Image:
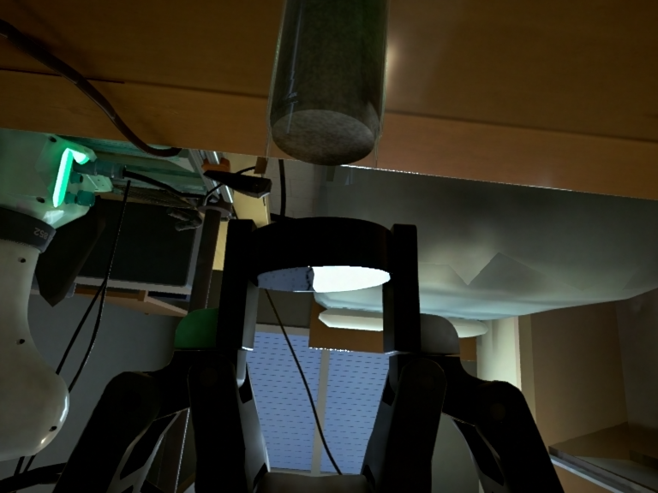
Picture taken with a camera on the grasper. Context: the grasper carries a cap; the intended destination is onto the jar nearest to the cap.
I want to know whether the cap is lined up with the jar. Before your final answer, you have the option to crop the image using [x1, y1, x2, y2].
[140, 40, 440, 340]
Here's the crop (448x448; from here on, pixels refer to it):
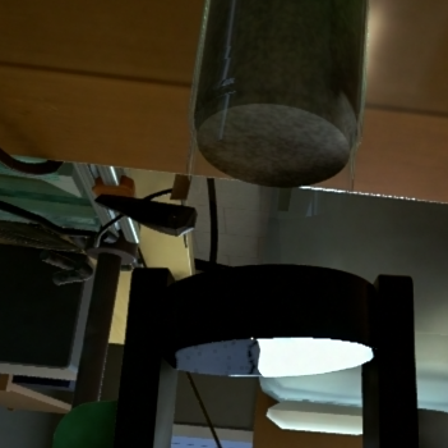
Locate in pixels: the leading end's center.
[268, 298]
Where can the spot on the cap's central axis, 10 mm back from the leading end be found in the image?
[270, 345]
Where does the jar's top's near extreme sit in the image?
[277, 104]
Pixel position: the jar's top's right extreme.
[349, 159]
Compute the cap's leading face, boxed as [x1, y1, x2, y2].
[160, 263, 375, 324]
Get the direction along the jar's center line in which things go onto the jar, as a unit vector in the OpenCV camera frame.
[0.09, -0.96, 0.27]
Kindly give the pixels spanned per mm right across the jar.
4.2
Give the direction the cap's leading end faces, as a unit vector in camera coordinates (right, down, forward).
[-0.03, -0.96, 0.26]
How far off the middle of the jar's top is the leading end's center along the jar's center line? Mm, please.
38.7 mm
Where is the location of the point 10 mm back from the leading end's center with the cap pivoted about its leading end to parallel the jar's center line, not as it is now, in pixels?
[264, 345]
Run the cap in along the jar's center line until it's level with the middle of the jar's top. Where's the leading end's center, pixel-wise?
[284, 136]
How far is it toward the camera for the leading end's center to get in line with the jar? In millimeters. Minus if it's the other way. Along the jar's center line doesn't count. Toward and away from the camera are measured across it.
-6.7
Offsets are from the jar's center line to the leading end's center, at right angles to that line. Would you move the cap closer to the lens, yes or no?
No
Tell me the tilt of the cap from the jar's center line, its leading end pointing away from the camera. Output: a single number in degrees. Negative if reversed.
-0.3
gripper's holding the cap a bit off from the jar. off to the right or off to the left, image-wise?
to the right
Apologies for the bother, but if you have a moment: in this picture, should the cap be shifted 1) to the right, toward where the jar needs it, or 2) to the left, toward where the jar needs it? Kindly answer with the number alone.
2
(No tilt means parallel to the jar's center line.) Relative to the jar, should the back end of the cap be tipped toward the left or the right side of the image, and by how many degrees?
Toward the left side, 6.9 degrees
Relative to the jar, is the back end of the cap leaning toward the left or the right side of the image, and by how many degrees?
Toward the right side, 6.9 degrees
